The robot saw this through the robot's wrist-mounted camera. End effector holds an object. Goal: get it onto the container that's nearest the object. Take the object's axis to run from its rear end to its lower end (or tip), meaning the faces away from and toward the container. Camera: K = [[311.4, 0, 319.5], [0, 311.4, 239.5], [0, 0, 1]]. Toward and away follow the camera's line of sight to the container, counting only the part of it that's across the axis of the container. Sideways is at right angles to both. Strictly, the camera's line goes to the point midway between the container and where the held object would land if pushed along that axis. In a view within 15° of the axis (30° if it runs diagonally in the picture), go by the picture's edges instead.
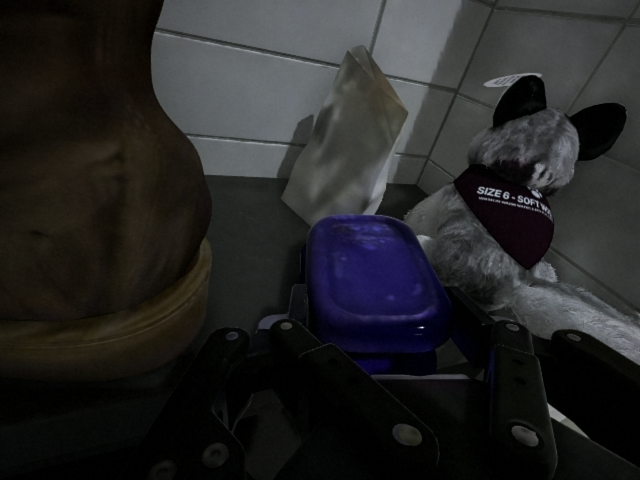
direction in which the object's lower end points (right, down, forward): [-0.02, 0.84, 0.54]

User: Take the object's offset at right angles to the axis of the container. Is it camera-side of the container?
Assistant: No.

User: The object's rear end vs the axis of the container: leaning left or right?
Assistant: left

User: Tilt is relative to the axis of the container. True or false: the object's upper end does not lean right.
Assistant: true
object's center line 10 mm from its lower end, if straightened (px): (373, 259)
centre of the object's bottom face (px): (368, 272)
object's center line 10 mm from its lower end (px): (370, 258)
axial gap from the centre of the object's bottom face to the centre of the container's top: 14.8 mm
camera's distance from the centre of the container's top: 18.8 cm
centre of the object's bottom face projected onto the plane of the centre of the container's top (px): (360, 290)
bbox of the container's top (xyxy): [298, 237, 436, 388]
